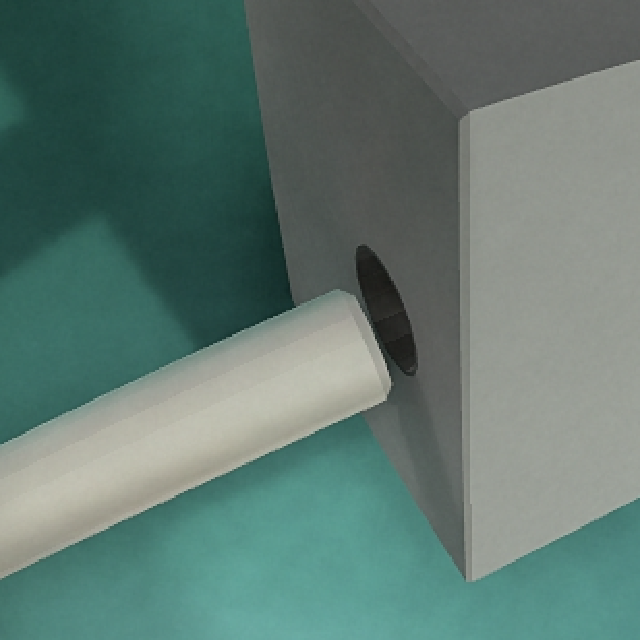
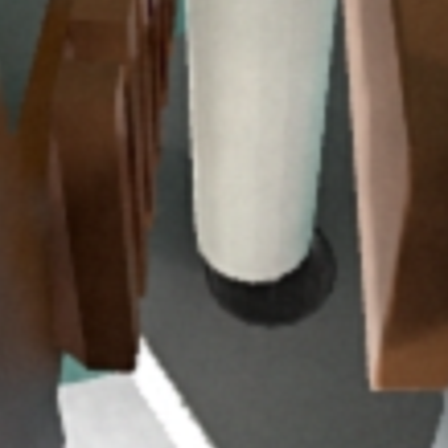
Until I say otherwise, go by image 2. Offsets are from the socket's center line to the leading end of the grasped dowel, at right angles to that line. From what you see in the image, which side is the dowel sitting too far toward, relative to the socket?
The left
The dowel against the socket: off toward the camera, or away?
away
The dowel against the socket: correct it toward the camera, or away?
toward the camera
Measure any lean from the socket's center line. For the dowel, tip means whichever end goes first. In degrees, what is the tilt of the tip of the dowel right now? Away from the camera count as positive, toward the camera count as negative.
-9°
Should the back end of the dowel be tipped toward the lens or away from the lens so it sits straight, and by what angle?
Toward the lens, 9°
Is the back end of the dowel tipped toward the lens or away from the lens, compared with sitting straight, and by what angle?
Away from the lens, 9°
